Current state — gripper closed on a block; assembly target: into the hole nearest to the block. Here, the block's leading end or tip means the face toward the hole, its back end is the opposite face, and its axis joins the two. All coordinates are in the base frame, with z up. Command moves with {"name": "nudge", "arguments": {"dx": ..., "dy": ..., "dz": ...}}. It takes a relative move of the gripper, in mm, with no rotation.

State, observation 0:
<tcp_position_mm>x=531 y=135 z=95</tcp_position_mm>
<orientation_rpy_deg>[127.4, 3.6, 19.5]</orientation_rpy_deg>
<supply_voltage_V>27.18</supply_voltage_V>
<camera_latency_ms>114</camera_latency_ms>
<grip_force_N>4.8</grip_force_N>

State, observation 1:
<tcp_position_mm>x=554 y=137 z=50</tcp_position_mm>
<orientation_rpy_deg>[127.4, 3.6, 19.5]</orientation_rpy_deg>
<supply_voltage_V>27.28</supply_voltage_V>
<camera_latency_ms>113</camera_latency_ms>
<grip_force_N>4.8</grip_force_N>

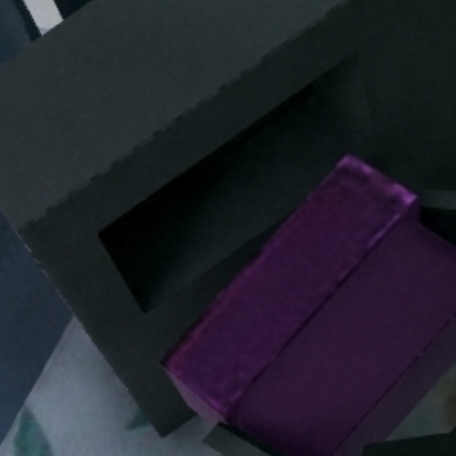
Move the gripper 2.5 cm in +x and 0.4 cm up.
{"name": "nudge", "arguments": {"dx": 25, "dy": 0, "dz": 4}}
